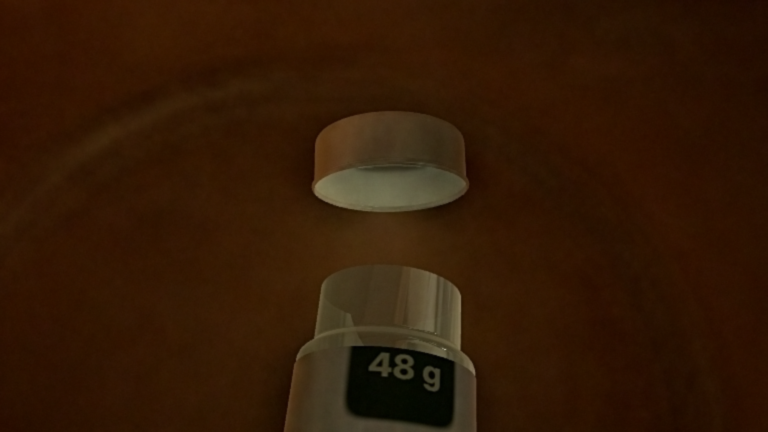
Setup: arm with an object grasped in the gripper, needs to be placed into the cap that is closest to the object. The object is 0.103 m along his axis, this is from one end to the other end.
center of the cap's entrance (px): [390, 189]
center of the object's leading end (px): [390, 296]
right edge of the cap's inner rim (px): [466, 188]
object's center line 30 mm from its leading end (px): [381, 415]
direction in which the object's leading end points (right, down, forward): [0.08, -0.85, 0.52]
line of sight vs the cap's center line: 72°
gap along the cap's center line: 0.027 m
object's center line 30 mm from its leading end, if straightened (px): [392, 419]
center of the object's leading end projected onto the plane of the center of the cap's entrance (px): [389, 196]
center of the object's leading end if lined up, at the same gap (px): [392, 292]
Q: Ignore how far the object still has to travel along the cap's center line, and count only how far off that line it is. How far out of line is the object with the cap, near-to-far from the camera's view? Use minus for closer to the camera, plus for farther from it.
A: +6 mm
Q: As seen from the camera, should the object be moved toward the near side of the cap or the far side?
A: near
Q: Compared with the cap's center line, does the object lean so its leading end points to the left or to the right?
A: right
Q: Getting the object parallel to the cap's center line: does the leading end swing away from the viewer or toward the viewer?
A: toward
